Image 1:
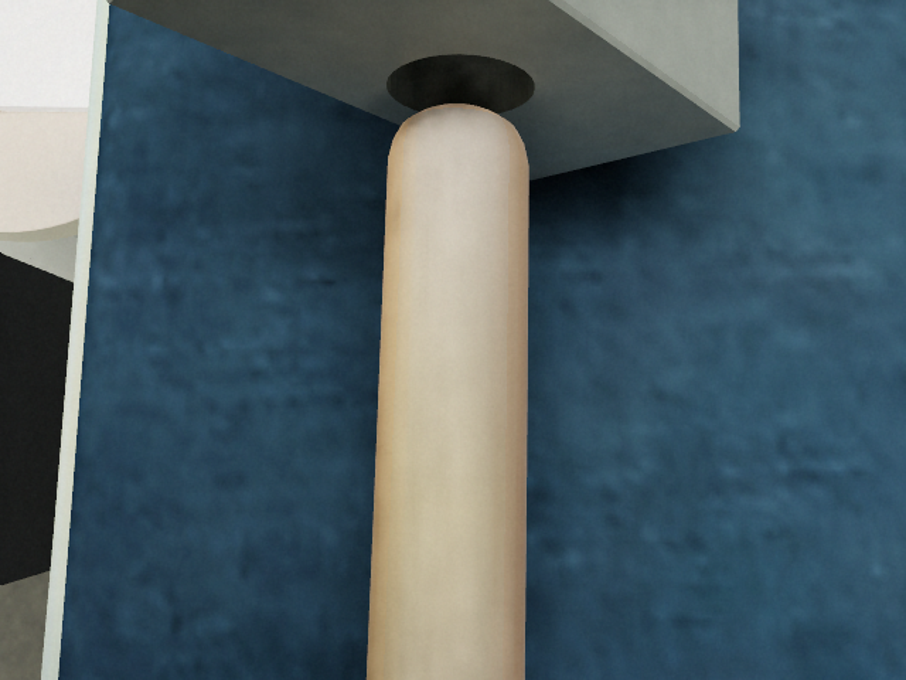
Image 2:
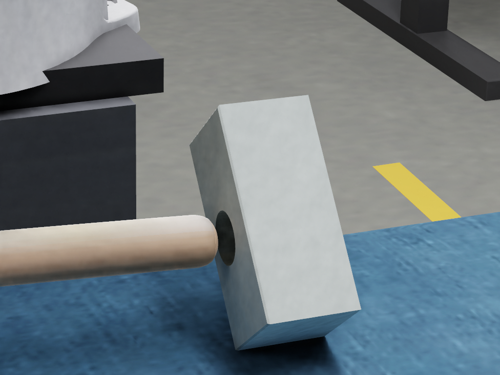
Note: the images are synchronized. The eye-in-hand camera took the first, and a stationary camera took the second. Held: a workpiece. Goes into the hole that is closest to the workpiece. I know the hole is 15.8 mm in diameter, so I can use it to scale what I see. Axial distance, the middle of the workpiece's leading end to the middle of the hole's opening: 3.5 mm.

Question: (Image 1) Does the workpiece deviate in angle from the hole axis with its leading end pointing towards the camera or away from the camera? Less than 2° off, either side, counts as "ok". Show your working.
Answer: If it were straight, the workpiece would be seen about 68° from end-on
It's seen about 65° from end-on
Its tail end leans 68 - 65 = 3° towards the camera, so its leading end points away from the camera
Final answer: away

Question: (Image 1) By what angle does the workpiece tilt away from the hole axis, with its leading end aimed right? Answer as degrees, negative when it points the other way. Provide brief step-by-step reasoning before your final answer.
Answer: Leading end at (459, 120)
30 mm back along its center line: (447, 403)
If it were straight, that would be at (451, 404)
The difference has a component of 4.0 px left
At about 9.94 px/mm, that's 4.0 / 9.94 = 0.4 mm
Its tail end leans asin(0.4 / 30) = 1° that way, so its leading end points right
Final answer: 1

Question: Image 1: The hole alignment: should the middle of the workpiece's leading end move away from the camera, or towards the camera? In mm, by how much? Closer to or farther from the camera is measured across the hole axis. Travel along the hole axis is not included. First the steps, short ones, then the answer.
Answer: Image 1: leading end at (459, 120), hole at (460, 88)
Image 2: leading end at (213, 239), hole at (225, 238)
Let g be the gap along the axis, d the offset away from image 1's camera, and s the offset to the right in image 1
s ≈ 0.0 mm
In image 1 it looks 3.2 mm out along the axis: 0.91 g + 0.41 d = 3.2
In image 2 it looks 0.0 mm across the axis (down is positive): 0.89 d + 0.47 s = 0.0
Solving: g = 3.5 mm, d = 0.0 mm
Final answer: 0.0 mm
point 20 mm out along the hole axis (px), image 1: (455, 273)
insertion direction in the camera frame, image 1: [0.03, -0.99, 0.12]
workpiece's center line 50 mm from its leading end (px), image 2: (37, 255)
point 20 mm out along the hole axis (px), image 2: (157, 247)
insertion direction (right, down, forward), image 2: [0.93, -0.12, 0.34]
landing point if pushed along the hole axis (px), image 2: (225, 238)
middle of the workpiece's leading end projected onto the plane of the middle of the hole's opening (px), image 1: (460, 88)

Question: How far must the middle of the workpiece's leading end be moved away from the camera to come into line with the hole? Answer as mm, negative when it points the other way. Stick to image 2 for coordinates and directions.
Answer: 0.0
